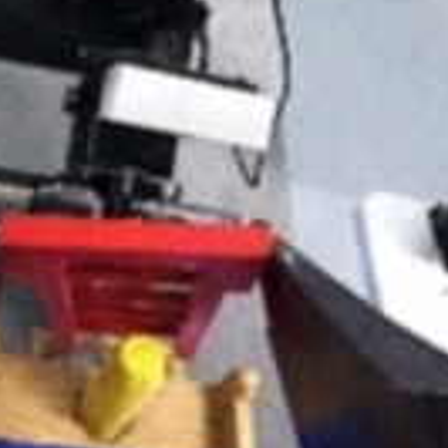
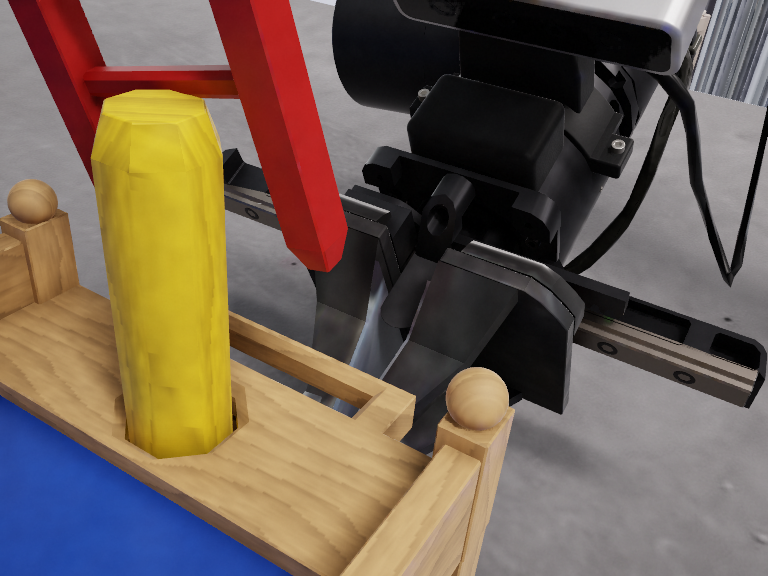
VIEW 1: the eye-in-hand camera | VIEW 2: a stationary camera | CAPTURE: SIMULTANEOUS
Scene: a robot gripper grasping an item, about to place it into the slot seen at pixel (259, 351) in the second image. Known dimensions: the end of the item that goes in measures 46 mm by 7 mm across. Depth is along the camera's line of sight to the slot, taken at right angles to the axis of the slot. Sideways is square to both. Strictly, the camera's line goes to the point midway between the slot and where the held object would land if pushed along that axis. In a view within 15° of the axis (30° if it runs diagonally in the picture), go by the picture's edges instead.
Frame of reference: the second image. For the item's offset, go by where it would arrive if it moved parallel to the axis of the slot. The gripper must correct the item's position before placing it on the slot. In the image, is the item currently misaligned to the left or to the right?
To the left

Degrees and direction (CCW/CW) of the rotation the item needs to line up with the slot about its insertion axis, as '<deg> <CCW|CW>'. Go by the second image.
1.6 CW

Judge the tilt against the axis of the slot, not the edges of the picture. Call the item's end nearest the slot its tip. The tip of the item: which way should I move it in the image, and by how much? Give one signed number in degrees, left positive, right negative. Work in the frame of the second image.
15.9°

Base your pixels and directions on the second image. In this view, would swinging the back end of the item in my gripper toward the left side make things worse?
Yes

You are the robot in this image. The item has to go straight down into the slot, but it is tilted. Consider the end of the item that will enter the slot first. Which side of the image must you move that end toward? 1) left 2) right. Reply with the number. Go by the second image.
1

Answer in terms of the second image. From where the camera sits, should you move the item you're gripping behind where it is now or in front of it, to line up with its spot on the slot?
Behind

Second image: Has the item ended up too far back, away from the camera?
No

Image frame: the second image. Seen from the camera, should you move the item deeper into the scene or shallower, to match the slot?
Deeper
